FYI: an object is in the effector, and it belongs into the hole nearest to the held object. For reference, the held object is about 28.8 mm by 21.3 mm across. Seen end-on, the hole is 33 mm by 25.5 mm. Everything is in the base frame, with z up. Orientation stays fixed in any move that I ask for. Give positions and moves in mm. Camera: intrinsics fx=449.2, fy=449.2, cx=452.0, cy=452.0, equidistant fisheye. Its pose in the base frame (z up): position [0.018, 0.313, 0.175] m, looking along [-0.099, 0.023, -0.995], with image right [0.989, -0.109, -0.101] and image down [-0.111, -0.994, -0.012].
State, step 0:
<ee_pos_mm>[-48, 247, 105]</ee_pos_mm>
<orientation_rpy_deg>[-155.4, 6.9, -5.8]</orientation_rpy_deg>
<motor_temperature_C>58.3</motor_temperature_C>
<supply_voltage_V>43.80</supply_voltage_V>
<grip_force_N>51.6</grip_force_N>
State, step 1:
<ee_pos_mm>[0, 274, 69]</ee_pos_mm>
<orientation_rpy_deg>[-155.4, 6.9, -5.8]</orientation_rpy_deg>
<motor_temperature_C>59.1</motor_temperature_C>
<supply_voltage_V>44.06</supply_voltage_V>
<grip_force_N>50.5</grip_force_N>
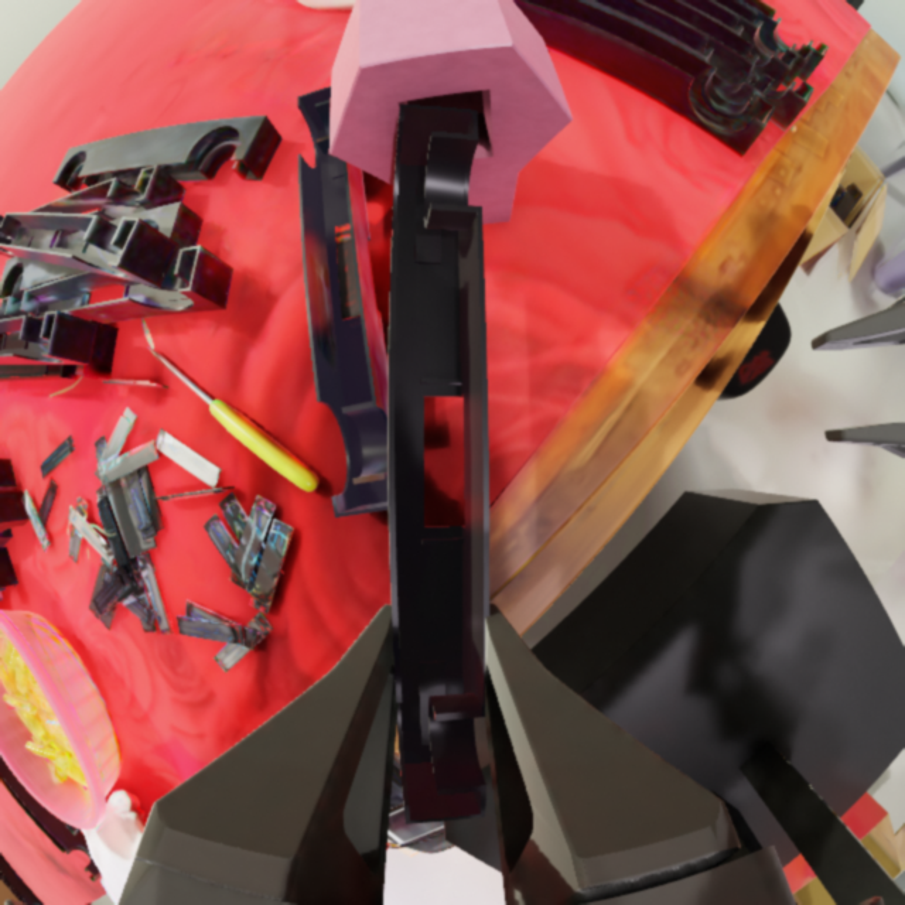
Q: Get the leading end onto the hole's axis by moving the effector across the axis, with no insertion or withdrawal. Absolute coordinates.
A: [5, 274, 68]
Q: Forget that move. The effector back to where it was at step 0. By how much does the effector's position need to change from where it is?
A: [-48, -27, 36]
